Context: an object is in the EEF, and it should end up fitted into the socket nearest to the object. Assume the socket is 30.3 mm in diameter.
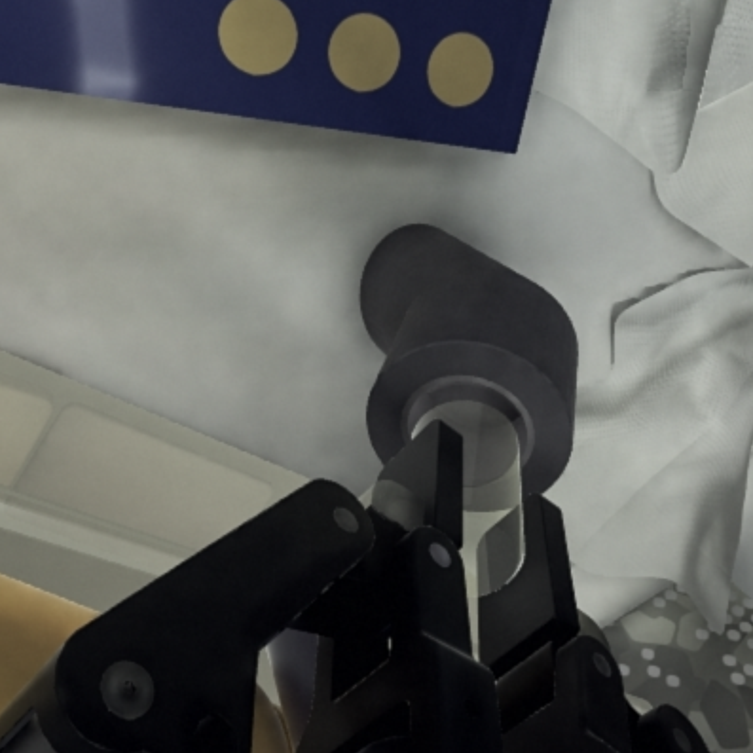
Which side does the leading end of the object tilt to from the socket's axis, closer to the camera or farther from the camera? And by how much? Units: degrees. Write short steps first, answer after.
If it were straight, the object would be seen about 38° from end-on
It's seen about 36° from end-on
Its tail end leans 38 - 36 = 2° closer to the camera, so its leading end points farther from the camera
Answer: farther, 2°
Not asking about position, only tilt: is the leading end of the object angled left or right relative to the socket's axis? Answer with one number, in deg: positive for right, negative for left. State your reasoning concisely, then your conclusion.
Leading end at [464, 445]
30 mm back along its center line: [463, 528]
If it were straight, that would be at [443, 528]
The difference has a component of 18.9 px right
At about 4.7 px/mm, that's 18.9 / 4.7 = 4.0 mm
Its tail end leans asin(4.0 / 30) = 8° that way, so its leading end points left
Answer: -8
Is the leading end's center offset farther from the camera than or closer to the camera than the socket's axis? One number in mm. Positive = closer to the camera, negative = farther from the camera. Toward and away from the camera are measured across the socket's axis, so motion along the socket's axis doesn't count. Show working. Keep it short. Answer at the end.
Leading end at [464, 445], socket at [466, 432]
Gap along the axis ≈ 4.8 mm
Pushed straight in, it lands at [467, 434]
Its miss has a component of 1.3 px farther from the camera
Scale that way ≈ 3.2 px/mm
Offset = 1.3 / 3.2 = 0.4 mm
Answer: -0.4
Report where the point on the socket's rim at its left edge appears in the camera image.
[408, 417]
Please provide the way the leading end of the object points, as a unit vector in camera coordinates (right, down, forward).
[0.09, -0.47, 0.88]
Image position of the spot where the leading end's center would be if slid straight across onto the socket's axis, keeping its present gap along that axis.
[463, 443]
